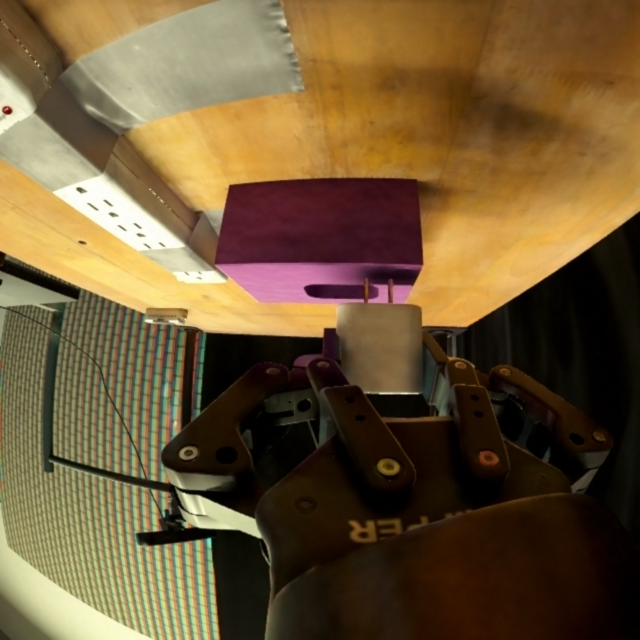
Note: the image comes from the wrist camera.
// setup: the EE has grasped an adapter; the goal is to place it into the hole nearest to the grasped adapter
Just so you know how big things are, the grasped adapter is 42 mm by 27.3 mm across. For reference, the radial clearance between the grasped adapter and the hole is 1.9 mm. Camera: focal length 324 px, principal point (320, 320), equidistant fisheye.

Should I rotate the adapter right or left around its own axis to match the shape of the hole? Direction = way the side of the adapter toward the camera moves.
Left

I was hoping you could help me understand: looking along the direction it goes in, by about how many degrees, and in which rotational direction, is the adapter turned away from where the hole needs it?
5° clockwise
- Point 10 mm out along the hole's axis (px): (341, 308)

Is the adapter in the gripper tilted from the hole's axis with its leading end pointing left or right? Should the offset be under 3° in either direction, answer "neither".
neither

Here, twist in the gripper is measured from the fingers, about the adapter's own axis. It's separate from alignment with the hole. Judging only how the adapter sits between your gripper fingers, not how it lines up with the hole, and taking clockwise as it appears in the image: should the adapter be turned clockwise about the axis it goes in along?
Yes

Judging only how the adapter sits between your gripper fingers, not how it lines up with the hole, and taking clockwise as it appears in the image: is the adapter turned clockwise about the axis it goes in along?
No
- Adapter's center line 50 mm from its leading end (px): (377, 377)
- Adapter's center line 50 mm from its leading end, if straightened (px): (376, 377)
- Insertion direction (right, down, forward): [0.05, -0.98, 0.20]
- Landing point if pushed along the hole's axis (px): (378, 275)

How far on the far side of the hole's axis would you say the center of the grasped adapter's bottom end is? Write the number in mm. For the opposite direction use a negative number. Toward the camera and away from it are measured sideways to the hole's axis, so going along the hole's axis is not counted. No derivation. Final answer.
-33.2

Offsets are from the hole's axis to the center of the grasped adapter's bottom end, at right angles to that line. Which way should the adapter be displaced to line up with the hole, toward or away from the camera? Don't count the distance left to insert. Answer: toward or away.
away
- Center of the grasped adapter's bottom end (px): (378, 279)

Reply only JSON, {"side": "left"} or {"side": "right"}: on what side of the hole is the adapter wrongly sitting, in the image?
{"side": "right"}

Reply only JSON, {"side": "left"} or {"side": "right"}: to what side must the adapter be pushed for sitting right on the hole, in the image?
{"side": "left"}
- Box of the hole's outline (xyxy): [303, 284, 379, 299]
